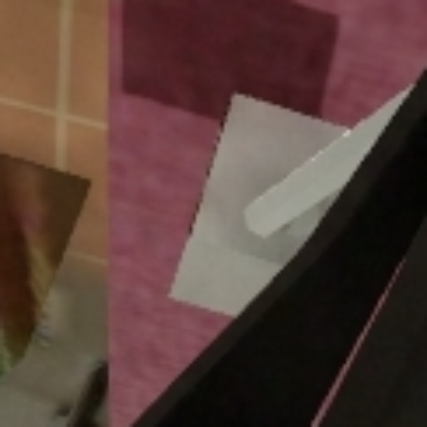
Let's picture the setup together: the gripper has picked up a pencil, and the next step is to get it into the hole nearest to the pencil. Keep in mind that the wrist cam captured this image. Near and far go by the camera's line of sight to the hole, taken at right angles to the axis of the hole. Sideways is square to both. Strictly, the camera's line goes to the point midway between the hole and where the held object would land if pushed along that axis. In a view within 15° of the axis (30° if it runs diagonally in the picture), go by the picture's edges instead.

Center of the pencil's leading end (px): (260, 218)
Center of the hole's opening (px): (290, 207)
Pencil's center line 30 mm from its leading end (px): (365, 144)
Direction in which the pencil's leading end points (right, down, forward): [-0.51, 0.31, 0.80]
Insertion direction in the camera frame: [-0.21, 0.32, 0.92]
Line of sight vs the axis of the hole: 24°
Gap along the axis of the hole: 7.7 mm
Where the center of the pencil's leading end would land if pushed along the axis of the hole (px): (252, 235)
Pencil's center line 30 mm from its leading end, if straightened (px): (298, 138)
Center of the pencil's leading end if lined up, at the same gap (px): (300, 189)
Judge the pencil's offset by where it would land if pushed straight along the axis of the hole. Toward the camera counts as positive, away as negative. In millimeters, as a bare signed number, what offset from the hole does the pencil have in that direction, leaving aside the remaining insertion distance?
7.5
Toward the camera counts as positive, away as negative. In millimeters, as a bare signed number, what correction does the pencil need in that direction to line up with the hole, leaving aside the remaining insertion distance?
-7.5
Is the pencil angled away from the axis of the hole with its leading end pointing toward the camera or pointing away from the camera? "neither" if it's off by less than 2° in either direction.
Toward
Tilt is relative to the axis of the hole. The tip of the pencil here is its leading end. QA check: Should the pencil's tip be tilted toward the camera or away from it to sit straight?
The tip should be tilted 9° away from the camera.
